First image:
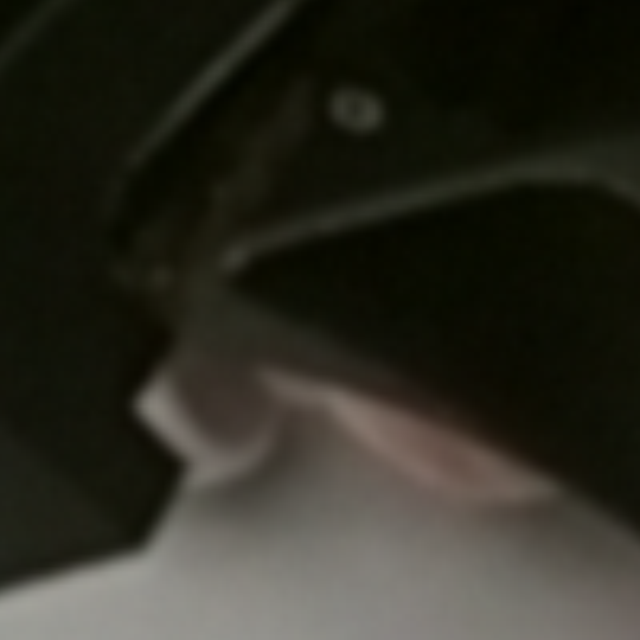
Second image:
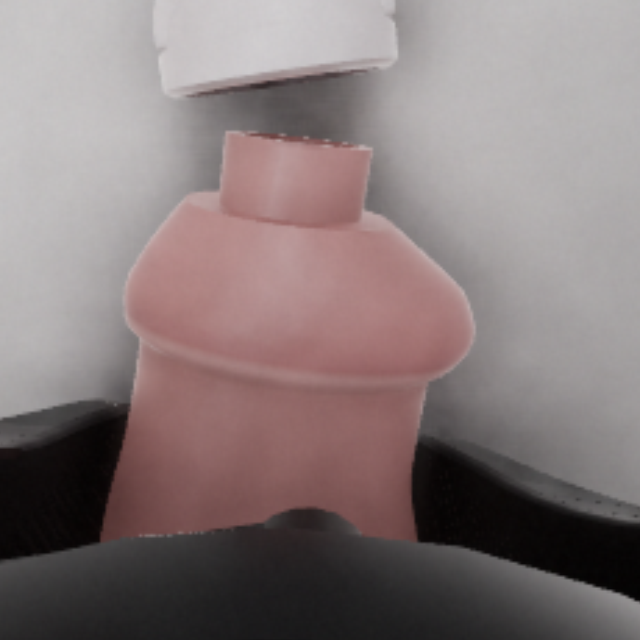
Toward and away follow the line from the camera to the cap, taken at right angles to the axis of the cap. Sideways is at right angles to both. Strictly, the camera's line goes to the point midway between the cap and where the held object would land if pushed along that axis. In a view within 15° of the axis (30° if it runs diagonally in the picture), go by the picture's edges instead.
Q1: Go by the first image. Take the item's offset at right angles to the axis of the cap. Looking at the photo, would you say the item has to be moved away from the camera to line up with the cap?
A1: No

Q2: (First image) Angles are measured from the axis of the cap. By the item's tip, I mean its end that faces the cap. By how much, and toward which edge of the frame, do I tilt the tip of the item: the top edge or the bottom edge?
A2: 8° toward the bottom edge

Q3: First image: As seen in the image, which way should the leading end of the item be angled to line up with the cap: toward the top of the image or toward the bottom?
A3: bottom

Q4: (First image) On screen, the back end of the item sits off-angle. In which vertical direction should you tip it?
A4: Up

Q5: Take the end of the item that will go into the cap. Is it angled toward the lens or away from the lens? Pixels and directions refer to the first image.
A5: Away from the lens
